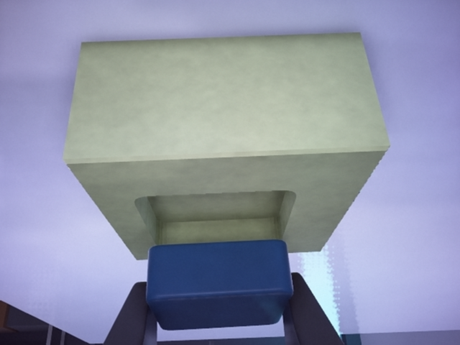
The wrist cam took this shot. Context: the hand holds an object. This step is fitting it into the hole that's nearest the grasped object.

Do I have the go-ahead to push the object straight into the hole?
Not yet. Tilt the object's back end 5 degrees away from the camera, pivoting on its leading end. Move the object 12.1 mm towards the camera. Then guide it straight in.
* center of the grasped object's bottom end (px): (218, 265)
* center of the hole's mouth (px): (217, 223)
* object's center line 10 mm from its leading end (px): (220, 305)
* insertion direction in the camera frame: [-0.05, -0.88, 0.46]
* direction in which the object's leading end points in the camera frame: [-0.06, -0.84, 0.54]
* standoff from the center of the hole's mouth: 7.0 mm
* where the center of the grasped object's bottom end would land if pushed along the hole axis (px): (217, 239)
